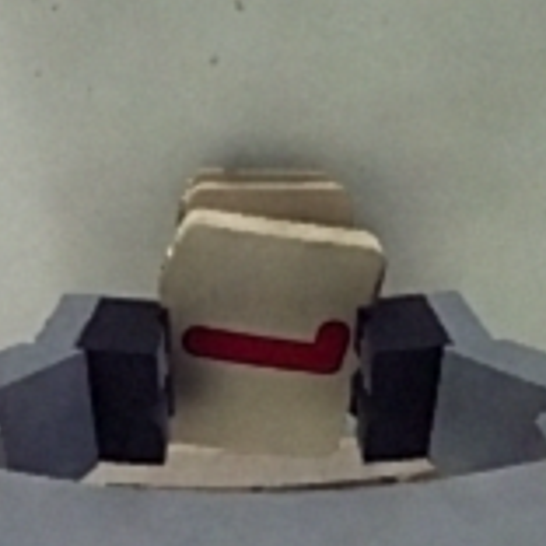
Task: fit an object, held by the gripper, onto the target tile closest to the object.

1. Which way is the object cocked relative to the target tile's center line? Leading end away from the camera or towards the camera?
Towards
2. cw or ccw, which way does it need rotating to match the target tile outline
ccw
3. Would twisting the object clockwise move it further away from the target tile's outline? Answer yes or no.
Yes
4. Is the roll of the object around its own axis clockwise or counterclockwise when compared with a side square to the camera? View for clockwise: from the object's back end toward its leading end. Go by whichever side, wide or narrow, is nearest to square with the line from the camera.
Clockwise
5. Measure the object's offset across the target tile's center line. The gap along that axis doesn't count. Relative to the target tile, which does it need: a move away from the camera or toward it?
toward
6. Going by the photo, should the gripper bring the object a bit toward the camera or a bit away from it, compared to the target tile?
A bit toward the camera, 1.6 mm.
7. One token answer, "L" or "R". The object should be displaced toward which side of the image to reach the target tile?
R
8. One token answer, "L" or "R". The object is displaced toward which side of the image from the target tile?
L
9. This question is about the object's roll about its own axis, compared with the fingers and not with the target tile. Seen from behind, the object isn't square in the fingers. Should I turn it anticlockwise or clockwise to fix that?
anticlockwise
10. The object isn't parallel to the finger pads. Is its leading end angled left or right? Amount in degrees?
0°
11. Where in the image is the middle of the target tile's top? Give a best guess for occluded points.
(264, 295)
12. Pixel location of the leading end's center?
(256, 334)
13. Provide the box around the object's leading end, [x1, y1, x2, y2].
[143, 203, 382, 437]
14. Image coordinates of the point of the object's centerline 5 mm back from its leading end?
(257, 352)
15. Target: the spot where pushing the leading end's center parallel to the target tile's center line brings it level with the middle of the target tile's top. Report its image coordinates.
(255, 305)
